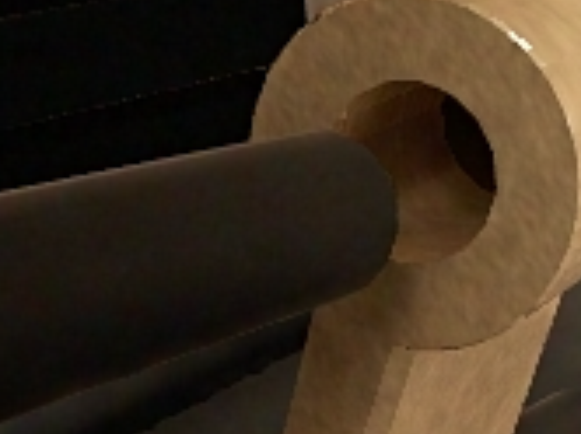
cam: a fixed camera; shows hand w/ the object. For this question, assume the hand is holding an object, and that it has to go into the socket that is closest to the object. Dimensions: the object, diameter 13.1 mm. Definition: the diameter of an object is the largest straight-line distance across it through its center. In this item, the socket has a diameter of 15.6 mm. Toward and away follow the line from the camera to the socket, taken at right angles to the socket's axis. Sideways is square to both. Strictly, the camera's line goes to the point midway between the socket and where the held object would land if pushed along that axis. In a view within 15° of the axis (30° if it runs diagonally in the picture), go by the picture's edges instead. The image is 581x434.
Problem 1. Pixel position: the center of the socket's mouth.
(409, 172)

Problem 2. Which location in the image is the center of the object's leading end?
(331, 211)

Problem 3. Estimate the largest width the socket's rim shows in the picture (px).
189 px

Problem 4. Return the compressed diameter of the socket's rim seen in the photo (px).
166 px

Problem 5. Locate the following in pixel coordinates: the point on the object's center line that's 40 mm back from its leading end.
(61, 288)

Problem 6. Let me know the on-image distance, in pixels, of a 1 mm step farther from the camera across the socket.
10.6

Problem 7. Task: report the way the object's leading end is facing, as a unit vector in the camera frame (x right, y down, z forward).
[0.36, 0.01, 0.93]

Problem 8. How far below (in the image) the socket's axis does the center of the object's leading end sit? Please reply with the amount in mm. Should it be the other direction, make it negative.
0.1

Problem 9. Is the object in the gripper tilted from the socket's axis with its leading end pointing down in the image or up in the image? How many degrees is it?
down, 4.6°

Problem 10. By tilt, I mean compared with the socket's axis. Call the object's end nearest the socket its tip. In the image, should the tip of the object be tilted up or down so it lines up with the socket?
up

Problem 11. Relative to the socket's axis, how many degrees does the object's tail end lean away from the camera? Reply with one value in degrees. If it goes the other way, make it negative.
-3.2

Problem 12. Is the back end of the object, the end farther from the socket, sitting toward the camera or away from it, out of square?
Toward the camera
